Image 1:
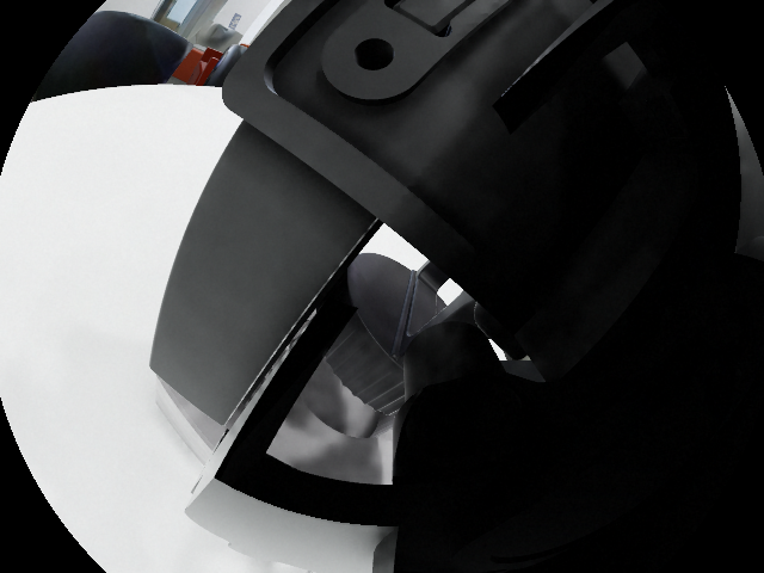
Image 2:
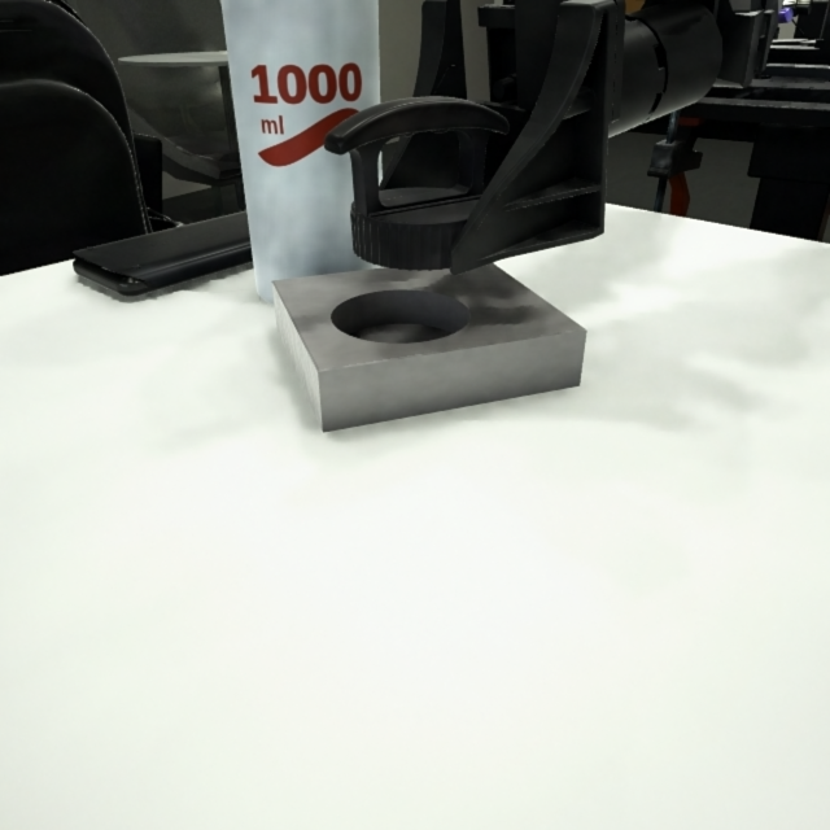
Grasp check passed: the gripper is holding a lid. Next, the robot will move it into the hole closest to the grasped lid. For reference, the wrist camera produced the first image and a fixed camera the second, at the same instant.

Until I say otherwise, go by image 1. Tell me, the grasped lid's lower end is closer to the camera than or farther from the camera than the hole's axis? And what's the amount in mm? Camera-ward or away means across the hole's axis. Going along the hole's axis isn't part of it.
Closer, 10.7 mm

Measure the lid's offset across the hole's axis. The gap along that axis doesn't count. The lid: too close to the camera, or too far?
Too close
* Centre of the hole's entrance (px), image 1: (351, 372)
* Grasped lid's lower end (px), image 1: (383, 345)
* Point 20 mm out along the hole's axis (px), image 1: (374, 354)
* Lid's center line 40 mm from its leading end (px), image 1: (452, 285)
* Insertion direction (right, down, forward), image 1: [-0.63, 0.64, 0.44]
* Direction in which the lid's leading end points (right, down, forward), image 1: [-0.62, 0.64, 0.44]
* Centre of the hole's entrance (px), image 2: (400, 314)
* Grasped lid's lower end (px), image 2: (420, 248)
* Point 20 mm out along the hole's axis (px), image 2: (400, 277)
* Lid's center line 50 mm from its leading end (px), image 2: (421, 143)
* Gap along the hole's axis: 34.8 mm
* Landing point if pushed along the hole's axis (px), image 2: (420, 312)
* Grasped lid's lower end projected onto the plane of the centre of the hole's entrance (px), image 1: (339, 381)
